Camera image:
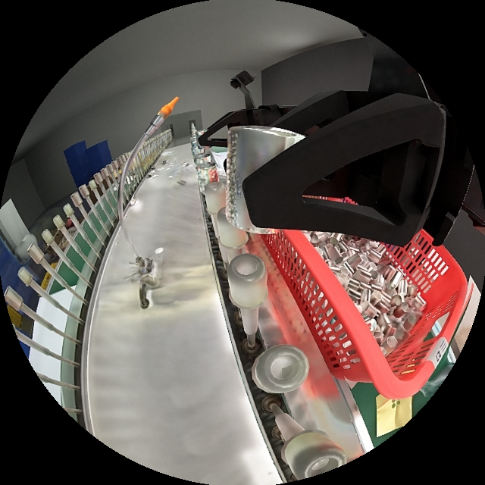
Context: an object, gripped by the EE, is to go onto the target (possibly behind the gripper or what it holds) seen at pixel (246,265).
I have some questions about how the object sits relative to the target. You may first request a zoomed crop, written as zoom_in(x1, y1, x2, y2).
zoom_in(150, 70, 370, 290)
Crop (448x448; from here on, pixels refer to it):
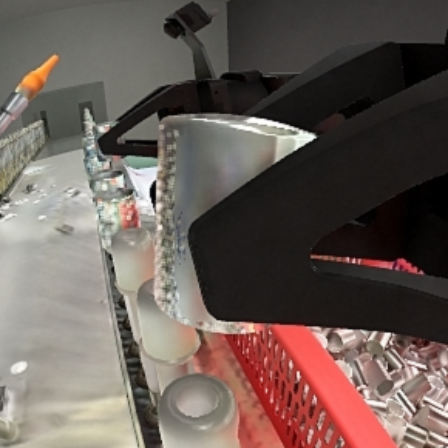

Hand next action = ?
Tilt the object's upper end 6° to the left and 5° nearer to the camera, pivoting on its bottom. Move the object 5.1 mm to the left and 3.2 mm nearer to the camera. Then guide it straight on.
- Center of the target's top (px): (197, 397)
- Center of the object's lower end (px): (220, 295)
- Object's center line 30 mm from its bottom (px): (239, 135)
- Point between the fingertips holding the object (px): (174, 241)
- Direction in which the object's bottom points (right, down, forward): [-0.07, 0.78, 0.62]
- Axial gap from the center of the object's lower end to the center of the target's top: 27.4 mm
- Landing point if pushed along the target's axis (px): (218, 387)
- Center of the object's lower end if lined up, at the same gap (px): (193, 305)
